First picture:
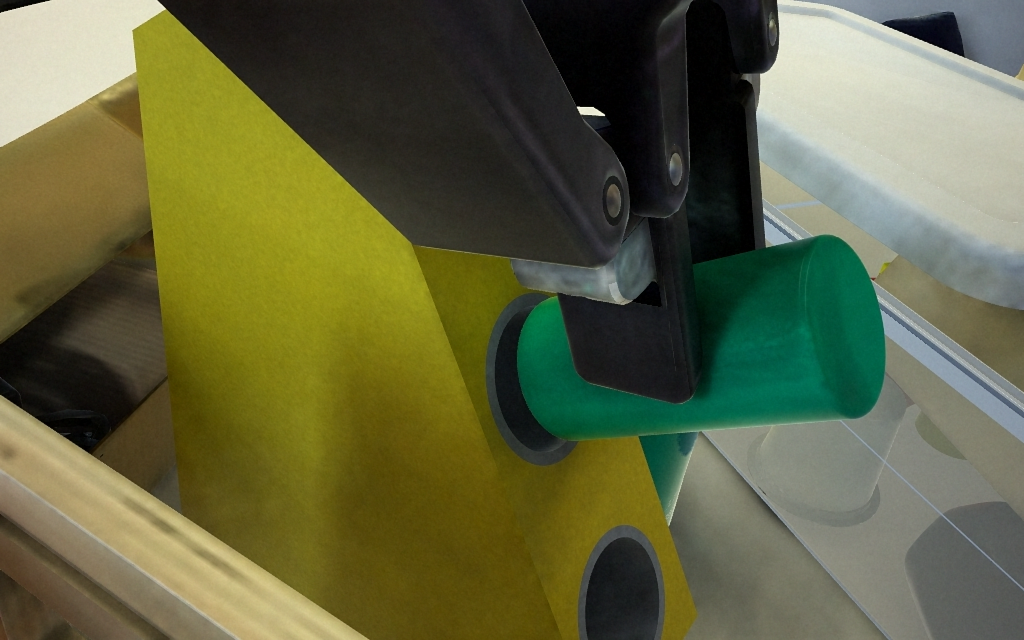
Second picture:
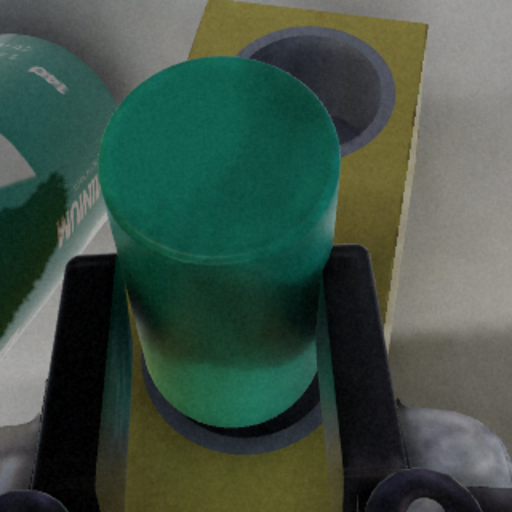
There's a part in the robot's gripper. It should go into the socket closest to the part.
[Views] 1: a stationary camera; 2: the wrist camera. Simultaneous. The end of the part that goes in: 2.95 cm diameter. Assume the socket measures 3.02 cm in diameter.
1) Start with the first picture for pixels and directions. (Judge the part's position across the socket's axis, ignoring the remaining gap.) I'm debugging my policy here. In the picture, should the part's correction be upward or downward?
Downward

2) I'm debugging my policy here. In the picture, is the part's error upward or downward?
Upward

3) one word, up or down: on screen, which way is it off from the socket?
up

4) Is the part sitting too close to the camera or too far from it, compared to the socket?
Too far

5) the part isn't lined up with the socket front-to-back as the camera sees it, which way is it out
back, away from the camera

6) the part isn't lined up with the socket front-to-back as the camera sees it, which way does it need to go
forward, toward the camera

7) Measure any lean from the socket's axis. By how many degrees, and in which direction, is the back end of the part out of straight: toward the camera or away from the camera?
5°, toward the camera

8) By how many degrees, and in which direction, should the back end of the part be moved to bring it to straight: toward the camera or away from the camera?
5°, away from the camera

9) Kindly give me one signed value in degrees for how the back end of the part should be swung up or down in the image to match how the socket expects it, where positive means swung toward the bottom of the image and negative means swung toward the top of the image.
+3°
